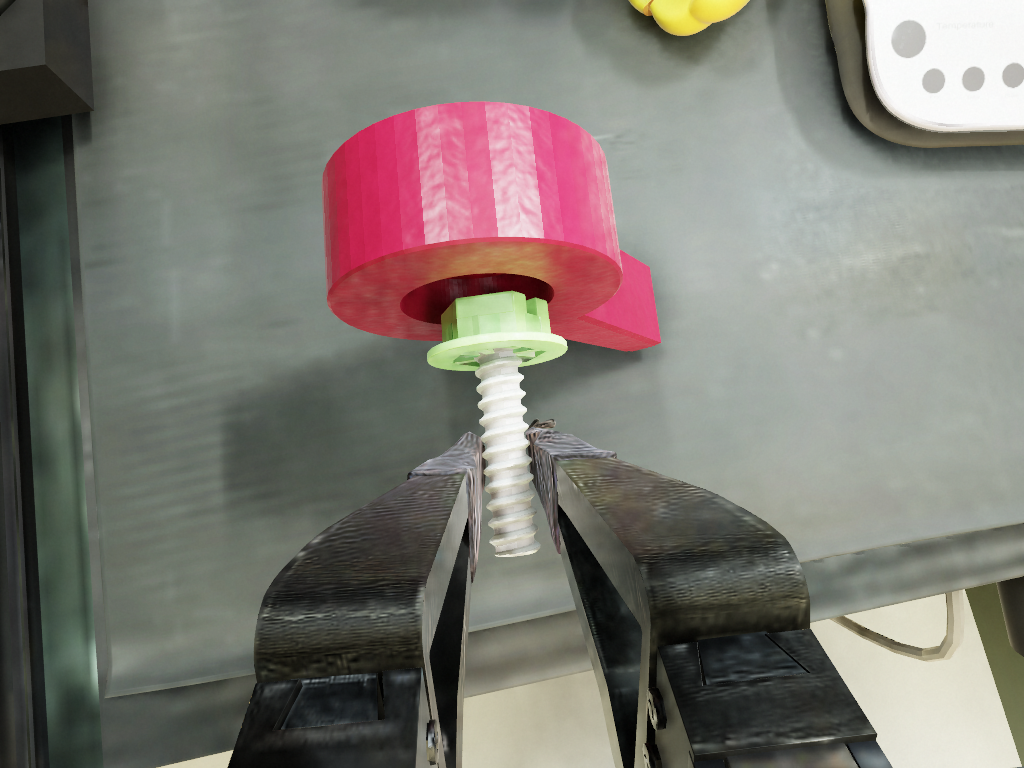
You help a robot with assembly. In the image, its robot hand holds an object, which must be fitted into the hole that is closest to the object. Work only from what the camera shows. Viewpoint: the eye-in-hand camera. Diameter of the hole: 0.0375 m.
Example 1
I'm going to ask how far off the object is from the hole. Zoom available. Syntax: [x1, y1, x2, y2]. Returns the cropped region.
[260, 190, 730, 660]
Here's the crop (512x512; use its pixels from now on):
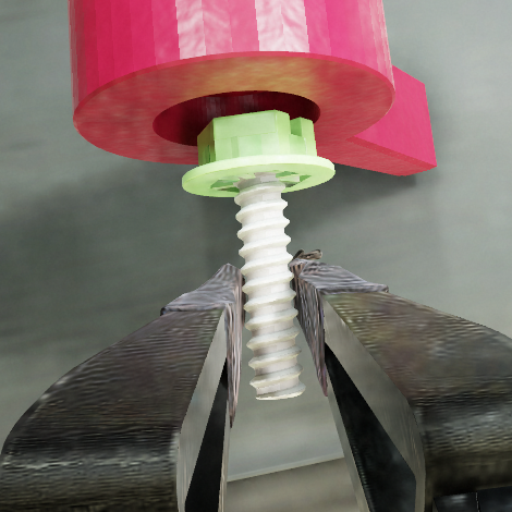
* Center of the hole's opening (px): (237, 122)
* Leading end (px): (253, 127)
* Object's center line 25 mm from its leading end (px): (263, 235)
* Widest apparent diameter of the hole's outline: 169 px
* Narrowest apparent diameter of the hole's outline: 55 px
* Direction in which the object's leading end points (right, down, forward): [-0.09, -0.98, 0.15]
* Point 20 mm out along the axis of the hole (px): (245, 209)

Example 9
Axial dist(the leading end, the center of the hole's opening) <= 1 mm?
Yes
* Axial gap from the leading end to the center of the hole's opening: 0.6 mm
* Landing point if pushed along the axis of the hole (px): (253, 125)
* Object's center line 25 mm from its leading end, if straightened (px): (264, 235)
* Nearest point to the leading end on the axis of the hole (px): (237, 124)

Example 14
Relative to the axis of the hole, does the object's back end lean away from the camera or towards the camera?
Away

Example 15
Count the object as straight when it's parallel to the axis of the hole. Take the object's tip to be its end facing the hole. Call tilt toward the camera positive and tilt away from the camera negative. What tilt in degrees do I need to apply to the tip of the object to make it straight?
-2°

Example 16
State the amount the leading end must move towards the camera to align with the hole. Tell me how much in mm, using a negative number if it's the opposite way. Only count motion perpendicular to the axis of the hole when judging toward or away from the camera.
3.1

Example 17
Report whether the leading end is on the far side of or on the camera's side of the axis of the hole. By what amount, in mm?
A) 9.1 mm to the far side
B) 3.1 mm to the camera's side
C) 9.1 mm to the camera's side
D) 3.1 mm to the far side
D

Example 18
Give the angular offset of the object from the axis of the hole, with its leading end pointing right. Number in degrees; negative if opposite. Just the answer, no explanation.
0
